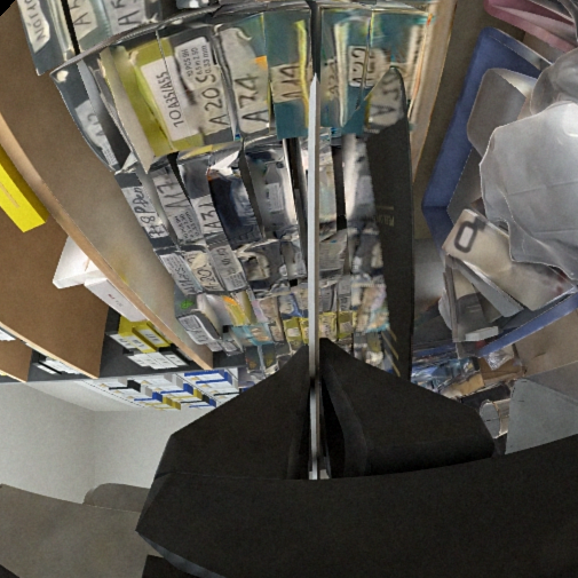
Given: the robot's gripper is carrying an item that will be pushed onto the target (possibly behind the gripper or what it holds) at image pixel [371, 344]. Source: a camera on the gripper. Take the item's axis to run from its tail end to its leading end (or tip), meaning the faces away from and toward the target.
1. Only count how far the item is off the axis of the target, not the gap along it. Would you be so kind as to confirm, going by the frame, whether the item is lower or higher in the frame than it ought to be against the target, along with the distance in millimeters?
Lower, 5.7 mm

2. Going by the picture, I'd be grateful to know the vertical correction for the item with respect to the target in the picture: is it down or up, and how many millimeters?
Up, 5.7 mm

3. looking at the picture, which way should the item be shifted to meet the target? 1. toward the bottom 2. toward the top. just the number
2

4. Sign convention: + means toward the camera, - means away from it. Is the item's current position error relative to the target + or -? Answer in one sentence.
The error is -.

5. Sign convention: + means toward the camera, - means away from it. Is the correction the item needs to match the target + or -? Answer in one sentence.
The correction is +.

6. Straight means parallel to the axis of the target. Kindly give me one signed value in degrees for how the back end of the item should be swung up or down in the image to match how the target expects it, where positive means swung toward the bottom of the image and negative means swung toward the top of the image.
+6°

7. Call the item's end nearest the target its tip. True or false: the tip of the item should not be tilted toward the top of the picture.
False
